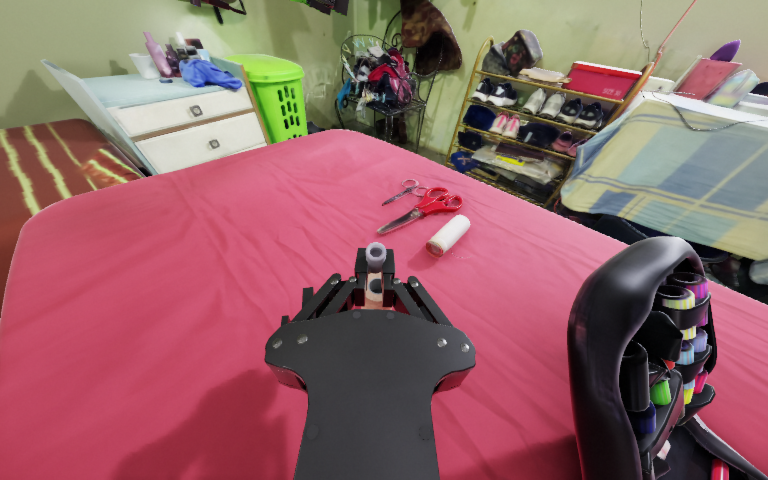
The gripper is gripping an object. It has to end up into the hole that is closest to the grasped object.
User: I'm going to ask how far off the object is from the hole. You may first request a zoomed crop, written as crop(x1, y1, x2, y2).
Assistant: crop(330, 210, 440, 320)
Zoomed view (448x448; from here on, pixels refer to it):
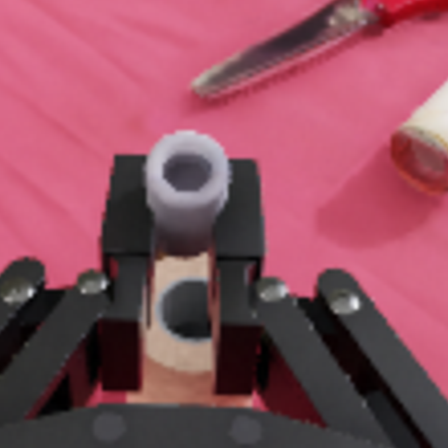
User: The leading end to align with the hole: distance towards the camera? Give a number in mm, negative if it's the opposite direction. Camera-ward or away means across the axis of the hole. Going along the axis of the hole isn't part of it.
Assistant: +0.2
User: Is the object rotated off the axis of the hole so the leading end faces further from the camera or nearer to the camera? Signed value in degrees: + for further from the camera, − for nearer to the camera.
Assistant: +19
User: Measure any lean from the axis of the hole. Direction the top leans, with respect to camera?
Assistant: Toward the camera.
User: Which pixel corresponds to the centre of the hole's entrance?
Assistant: (195,309)
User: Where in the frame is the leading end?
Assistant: (184,225)
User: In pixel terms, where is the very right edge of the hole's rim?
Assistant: (230,310)
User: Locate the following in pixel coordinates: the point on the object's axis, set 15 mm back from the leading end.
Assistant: (186,192)
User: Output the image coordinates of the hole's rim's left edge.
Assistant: (159,307)
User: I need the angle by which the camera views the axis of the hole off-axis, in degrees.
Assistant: 34
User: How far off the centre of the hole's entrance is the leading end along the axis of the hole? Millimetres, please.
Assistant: 24.4 mm
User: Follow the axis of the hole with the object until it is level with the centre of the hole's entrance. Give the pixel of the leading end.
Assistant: (181,307)
